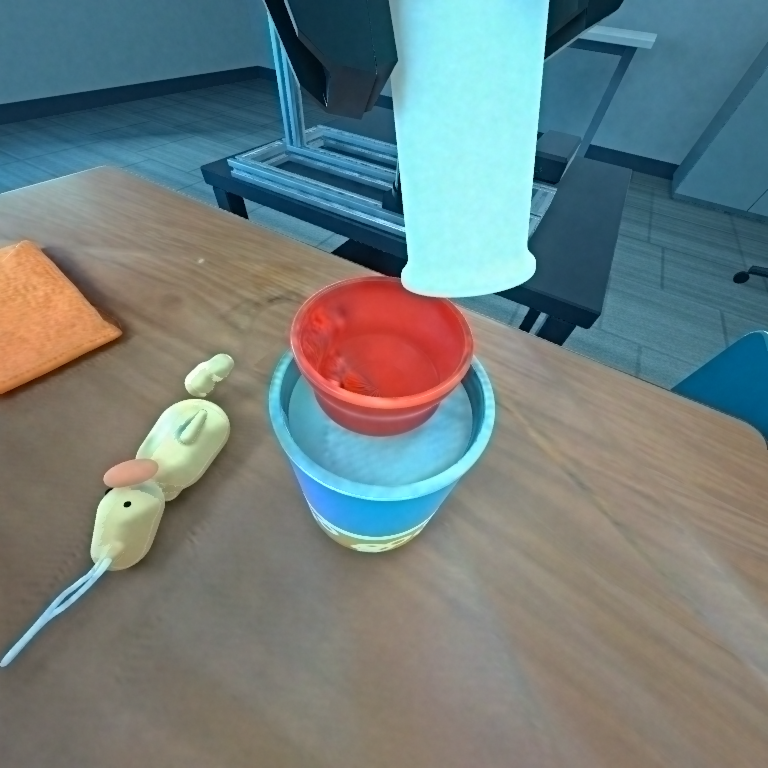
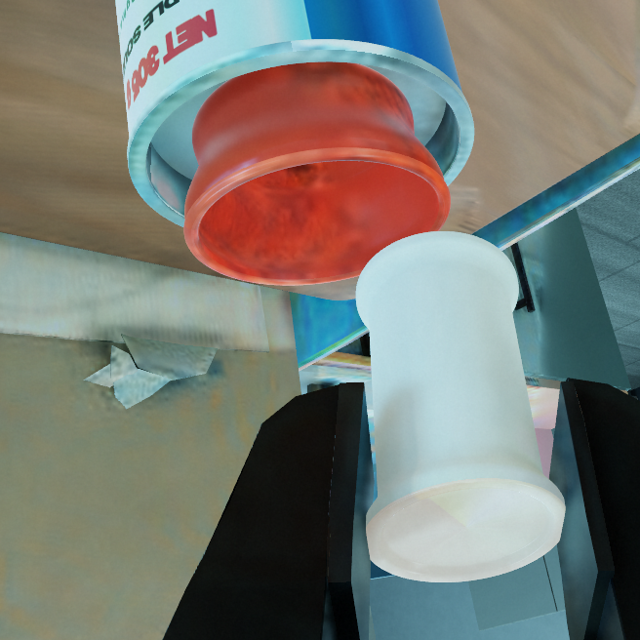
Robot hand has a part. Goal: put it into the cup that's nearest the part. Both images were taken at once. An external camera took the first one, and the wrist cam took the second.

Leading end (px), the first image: (465, 275)
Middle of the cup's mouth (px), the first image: (383, 328)
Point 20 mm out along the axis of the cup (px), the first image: (390, 257)
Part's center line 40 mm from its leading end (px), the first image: (463, 20)
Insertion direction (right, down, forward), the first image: [-0.07, 0.60, 0.80]
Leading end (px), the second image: (437, 290)
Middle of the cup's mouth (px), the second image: (323, 229)
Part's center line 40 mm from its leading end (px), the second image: (460, 481)
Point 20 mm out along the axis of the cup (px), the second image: (342, 330)
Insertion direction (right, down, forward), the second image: [-0.23, -0.91, 0.33]
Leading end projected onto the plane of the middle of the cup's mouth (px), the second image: (420, 218)
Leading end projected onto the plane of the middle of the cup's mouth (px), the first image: (449, 324)
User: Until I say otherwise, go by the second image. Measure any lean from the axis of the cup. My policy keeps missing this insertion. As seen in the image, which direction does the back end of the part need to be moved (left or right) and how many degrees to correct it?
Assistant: Right, 5.8 degrees
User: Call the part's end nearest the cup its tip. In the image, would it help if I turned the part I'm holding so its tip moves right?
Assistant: No
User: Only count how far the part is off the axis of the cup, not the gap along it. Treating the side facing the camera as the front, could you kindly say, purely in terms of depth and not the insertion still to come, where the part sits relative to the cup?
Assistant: Behind it
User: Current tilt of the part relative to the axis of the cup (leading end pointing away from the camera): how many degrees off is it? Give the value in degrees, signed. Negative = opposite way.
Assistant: 21.8
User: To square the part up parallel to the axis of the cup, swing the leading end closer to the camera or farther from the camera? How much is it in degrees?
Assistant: Closer, 21.8°
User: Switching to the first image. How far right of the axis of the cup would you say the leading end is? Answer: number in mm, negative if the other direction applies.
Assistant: 17
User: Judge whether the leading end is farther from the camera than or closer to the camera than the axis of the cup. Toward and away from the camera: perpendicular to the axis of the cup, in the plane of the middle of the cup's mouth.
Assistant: Farther
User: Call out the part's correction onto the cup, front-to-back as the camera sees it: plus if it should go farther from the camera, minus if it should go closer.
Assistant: -7 mm
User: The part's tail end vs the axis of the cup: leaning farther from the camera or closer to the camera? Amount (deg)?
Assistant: Farther, 16.0°
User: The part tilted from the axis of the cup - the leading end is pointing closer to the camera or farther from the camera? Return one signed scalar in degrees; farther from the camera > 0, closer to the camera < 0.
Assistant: -16.0
